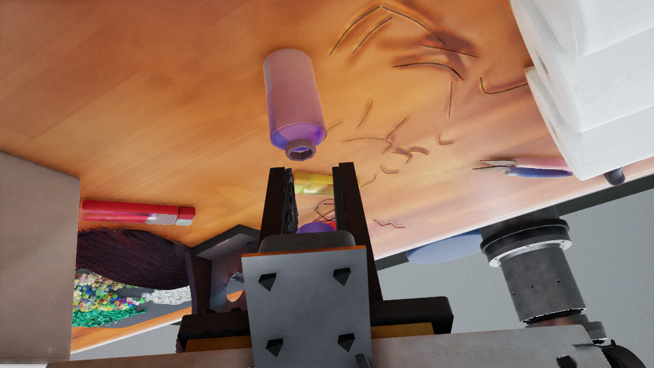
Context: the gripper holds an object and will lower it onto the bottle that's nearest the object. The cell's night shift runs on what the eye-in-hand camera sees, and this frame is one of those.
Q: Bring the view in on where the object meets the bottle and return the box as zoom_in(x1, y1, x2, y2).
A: zoom_in(200, 90, 380, 270)
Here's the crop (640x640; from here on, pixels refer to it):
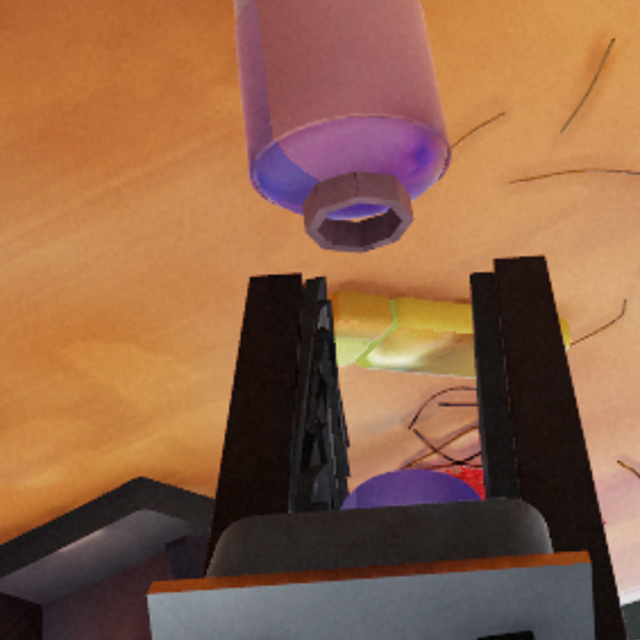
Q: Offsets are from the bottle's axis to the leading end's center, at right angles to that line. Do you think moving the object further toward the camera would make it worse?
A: No
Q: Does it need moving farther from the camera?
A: No.
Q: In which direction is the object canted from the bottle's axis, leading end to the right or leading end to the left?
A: Right
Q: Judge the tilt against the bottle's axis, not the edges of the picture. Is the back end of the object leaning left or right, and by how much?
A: Left, 5°
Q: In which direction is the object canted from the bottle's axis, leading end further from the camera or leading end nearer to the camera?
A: Further
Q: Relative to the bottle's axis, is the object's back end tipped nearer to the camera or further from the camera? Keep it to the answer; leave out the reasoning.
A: Nearer
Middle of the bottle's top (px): (360, 225)
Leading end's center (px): (412, 514)
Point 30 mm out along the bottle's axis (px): (392, 444)
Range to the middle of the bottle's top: 19.6 cm
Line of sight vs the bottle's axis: 59 degrees
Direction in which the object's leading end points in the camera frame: [-0.04, -0.59, 0.80]
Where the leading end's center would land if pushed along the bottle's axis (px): (373, 256)
